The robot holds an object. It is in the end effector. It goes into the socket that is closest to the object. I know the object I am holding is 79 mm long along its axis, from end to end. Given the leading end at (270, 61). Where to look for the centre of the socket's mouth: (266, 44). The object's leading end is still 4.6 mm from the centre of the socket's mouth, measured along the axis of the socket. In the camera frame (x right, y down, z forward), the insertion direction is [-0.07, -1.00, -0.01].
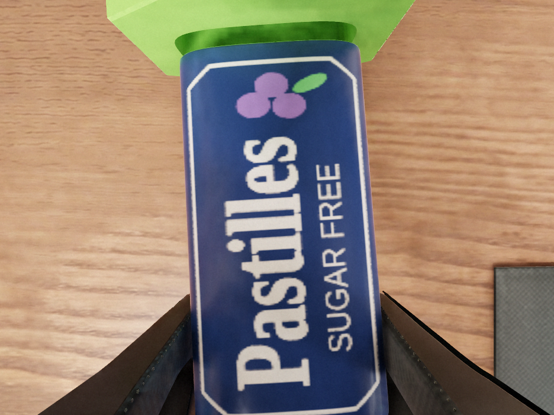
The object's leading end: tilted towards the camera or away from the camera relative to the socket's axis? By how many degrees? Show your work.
If it were straight, the object would be seen about 71° from end-on
It's seen about 67° from end-on
Its rear end leans 71 - 67 = 4° towards the camera, so its leading end points away from the camera
Answer: Away, 4°

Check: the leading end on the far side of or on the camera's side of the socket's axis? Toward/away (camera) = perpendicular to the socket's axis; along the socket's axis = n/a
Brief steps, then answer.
Leading end at (270, 61), socket at (266, 44)
Gap along the axis ≈ 4.6 mm
Pushed straight in, it lands at (268, 42)
Its miss has a component of 2.7 px towards the camera
Scale that way ≈ 1.66 px/mm
Offset = 2.7 / 1.66 = 1.6 mm
Answer: Camera's side
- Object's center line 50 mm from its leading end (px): (283, 275)
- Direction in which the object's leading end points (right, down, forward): [-0.06, -1.00, 0.07]
